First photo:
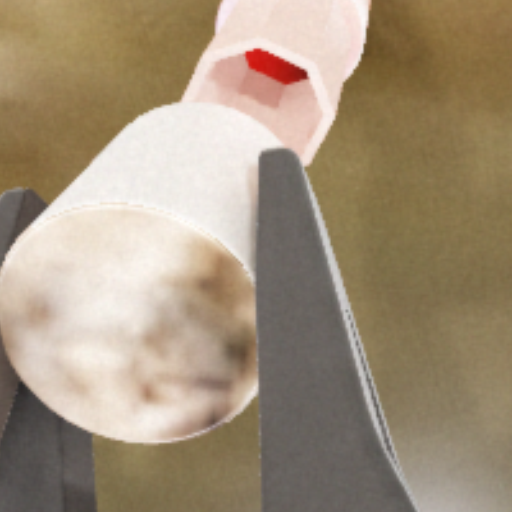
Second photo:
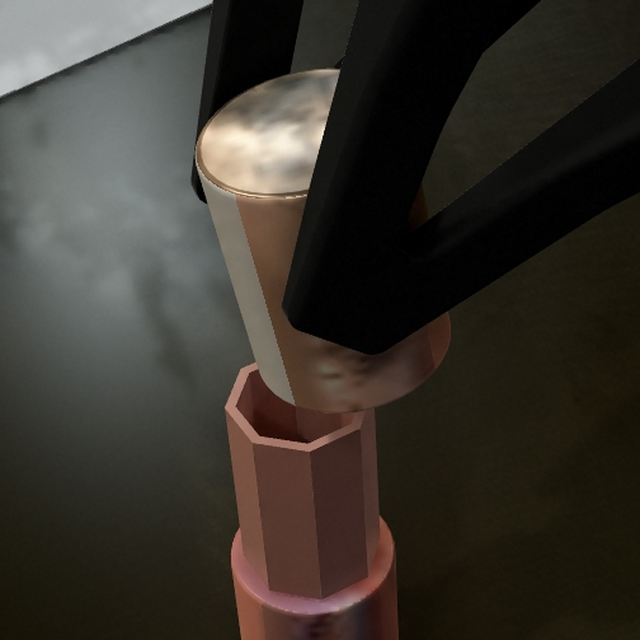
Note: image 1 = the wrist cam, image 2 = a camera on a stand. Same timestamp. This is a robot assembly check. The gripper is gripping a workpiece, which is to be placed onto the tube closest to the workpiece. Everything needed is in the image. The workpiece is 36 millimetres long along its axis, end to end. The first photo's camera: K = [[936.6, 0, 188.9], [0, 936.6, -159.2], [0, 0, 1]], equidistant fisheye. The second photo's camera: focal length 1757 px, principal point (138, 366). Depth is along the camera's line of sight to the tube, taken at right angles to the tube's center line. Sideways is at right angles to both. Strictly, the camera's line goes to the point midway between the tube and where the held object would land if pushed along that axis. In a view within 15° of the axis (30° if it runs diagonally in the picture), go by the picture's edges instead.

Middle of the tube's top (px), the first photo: (257, 109)
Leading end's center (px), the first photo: (199, 199)
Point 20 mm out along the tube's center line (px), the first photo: (228, 176)
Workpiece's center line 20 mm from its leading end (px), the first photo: (165, 263)
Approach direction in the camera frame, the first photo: [0.23, -0.12, 0.97]
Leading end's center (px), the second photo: (353, 346)
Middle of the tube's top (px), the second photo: (298, 397)
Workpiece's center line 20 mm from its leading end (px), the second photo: (324, 230)
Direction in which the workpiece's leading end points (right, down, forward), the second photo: [0.26, 0.72, 0.65]
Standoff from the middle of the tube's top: 13 mm
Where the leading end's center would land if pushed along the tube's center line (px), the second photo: (357, 414)
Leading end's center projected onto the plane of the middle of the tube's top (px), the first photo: (220, 155)
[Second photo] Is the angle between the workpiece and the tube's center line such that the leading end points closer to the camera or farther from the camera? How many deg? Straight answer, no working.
1° closer
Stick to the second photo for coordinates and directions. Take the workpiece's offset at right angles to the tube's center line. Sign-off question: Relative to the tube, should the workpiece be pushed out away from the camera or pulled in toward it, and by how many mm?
Out away from the camera, 4 mm
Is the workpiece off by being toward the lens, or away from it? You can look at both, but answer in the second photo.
Toward the lens, 4 mm.
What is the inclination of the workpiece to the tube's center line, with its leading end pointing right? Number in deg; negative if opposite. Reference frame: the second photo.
8
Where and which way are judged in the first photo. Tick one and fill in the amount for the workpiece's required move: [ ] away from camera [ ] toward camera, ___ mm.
Toward camera, 9 mm
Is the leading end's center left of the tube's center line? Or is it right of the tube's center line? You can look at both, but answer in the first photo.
Left
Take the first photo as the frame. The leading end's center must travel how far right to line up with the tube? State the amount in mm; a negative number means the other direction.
2
